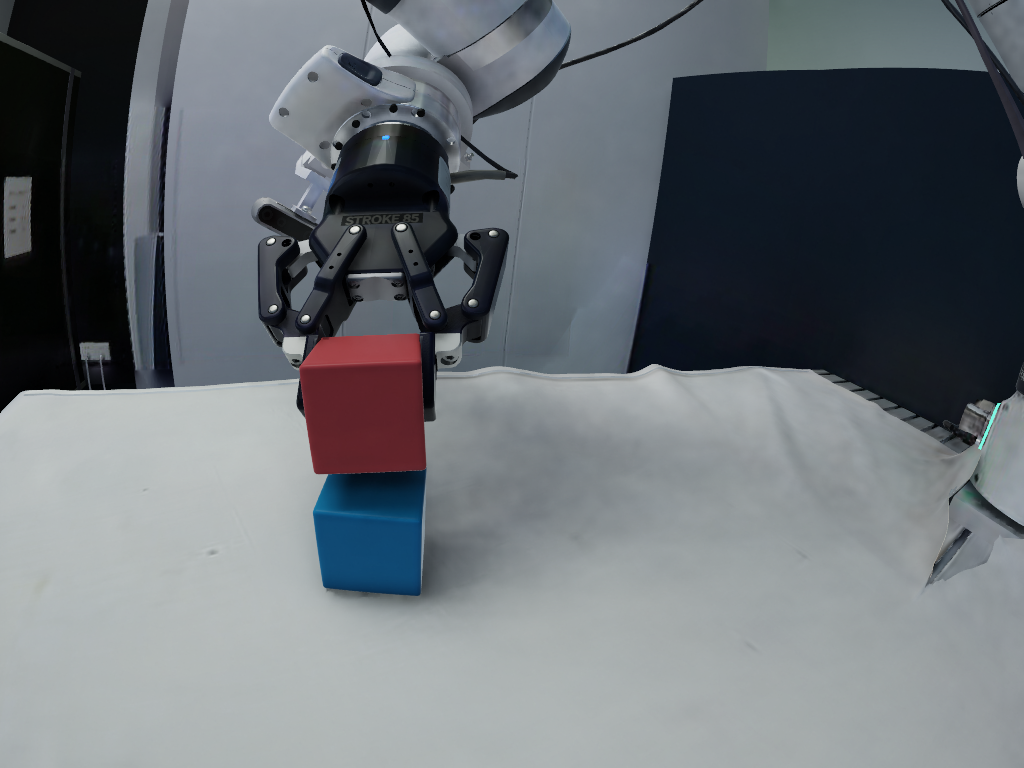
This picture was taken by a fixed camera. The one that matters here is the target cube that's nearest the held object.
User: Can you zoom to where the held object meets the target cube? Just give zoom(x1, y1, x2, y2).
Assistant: zoom(270, 320, 530, 580)
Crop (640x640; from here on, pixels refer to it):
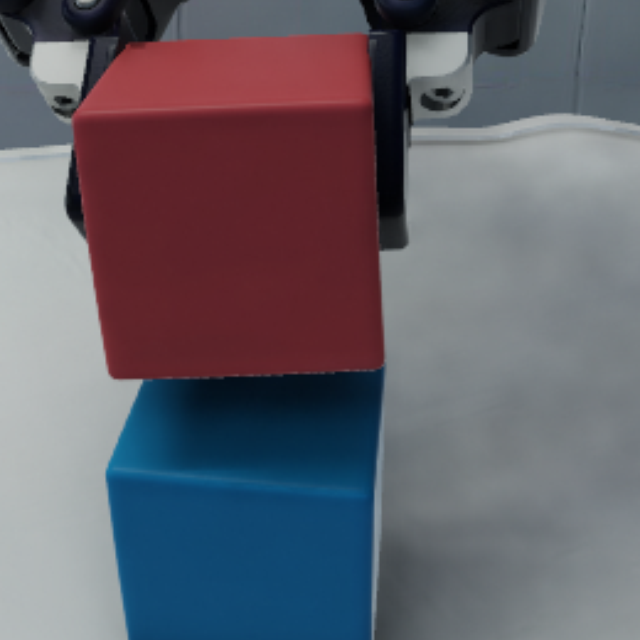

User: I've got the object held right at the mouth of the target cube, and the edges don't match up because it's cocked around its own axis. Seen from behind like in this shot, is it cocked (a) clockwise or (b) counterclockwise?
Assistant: b

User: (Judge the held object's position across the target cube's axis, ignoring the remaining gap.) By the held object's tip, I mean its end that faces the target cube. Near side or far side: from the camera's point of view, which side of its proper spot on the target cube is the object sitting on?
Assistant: Far side

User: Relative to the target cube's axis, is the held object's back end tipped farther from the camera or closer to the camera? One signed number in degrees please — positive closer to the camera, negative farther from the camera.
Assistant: -2

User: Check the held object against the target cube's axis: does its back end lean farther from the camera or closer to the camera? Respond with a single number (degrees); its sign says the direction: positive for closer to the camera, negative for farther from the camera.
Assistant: -2

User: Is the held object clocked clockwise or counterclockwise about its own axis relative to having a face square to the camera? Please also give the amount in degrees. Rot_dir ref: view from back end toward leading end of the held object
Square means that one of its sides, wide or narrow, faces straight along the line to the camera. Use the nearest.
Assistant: Clockwise, 7°

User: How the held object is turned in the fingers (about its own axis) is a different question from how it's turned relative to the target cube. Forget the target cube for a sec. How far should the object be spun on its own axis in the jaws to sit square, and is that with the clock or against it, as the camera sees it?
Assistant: 5 degrees with the clock

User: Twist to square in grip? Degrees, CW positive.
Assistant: +5°

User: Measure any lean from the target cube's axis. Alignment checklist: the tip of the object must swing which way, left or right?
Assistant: left

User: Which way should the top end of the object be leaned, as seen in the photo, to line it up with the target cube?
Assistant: Right
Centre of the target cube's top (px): (255, 407)
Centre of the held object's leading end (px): (254, 317)
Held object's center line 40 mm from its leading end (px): (236, 118)
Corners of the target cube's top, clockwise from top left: (160, 334), (387, 352), (373, 493), (101, 469)
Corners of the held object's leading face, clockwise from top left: (148, 269), (378, 259), (385, 373), (107, 384)
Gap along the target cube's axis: 17.3 mm
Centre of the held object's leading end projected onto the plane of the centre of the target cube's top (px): (255, 392)
